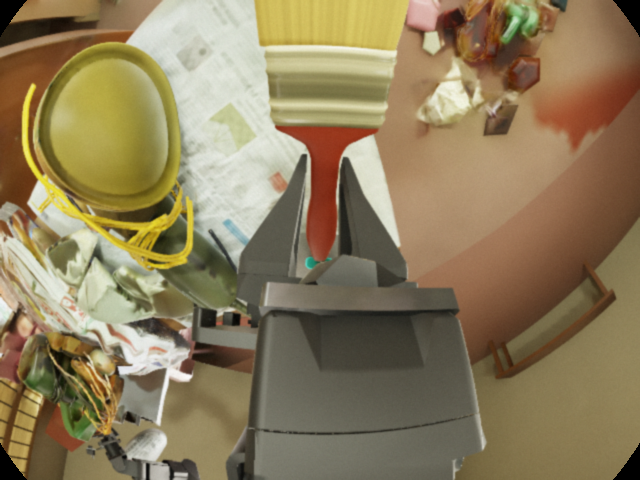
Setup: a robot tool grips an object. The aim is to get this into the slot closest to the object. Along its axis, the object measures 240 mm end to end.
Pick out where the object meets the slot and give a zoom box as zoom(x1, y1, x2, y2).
zoom(260, 190, 360, 290)
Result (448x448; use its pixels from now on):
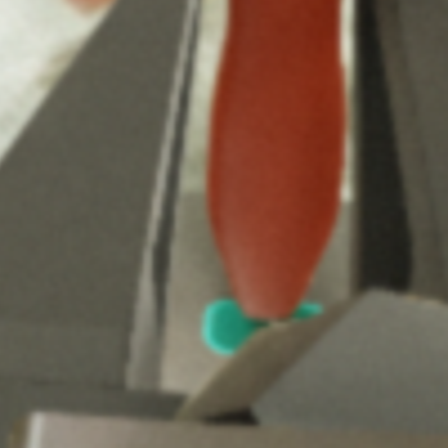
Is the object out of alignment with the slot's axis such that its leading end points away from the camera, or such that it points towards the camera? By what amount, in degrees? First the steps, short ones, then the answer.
Leading end at (267, 313)
50 mm back along its center line: (275, 168)
If it were straight, that would be at (301, 178)
The difference has a component of 3.7 px away from the camera
At about 4.99 px/mm, that's 3.7 / 4.99 = 0.7 mm
Its back end leans asin(0.7 / 50) = 1° that way, so its leading end points towards the camera
So: 1 deg towards
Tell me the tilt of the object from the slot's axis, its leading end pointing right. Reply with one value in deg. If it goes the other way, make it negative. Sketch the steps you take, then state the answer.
Leading end at (267, 313)
50 mm back along its center line: (275, 168)
If it were straight, that would be at (301, 178)
The difference has a component of 27.8 px left
At about 6.04 px/mm, that's 27.8 / 6.04 = 4.6 mm
Its back end leans asin(4.6 / 50) = 5° that way, so its leading end points right
So: 5
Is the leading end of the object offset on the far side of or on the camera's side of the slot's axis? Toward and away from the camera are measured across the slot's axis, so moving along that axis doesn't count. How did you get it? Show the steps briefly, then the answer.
Leading end at (267, 313), slot at (268, 328)
Gap along the axis ≈ 2.6 mm
Pushed straight in, it lands at (265, 319)
Its miss has a component of 8.3 px away from the camera
Scale that way ≈ 4.38 px/mm
Offset = 8.3 / 4.38 = 1.9 mm
So: Far side
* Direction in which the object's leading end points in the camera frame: [-0.03, 0.55, 0.84]
